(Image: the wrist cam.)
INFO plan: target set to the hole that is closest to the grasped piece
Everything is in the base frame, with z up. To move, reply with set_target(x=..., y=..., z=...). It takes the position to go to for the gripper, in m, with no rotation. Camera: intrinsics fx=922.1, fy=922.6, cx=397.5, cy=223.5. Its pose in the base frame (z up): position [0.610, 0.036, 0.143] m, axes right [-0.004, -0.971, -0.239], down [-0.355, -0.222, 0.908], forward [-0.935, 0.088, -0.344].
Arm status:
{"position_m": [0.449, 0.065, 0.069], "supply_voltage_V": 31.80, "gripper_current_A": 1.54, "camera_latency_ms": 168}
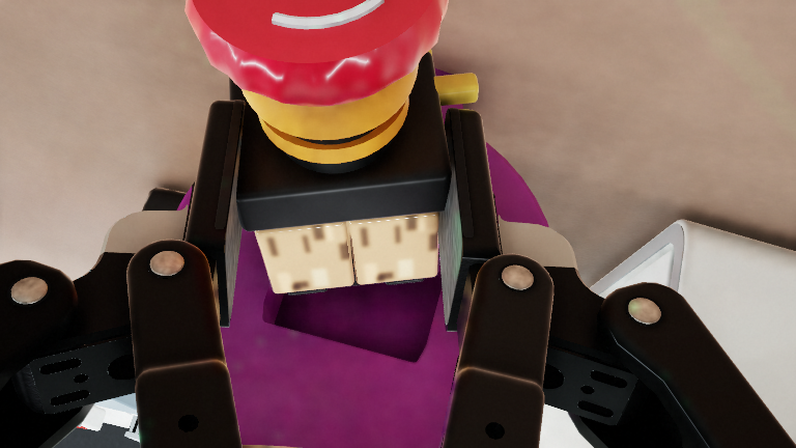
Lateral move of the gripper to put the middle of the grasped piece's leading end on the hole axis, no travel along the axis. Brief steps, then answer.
Now at [0.449, 0.065, 0.069]
Move by [0.000, -0.003, 0.006]
x: 0.449 + 0.000 = 0.449
y: 0.065 - 0.003 = 0.062
z: 0.069 + 0.006 = 0.075
Final answer: set_target(x=0.449, y=0.062, z=0.075)
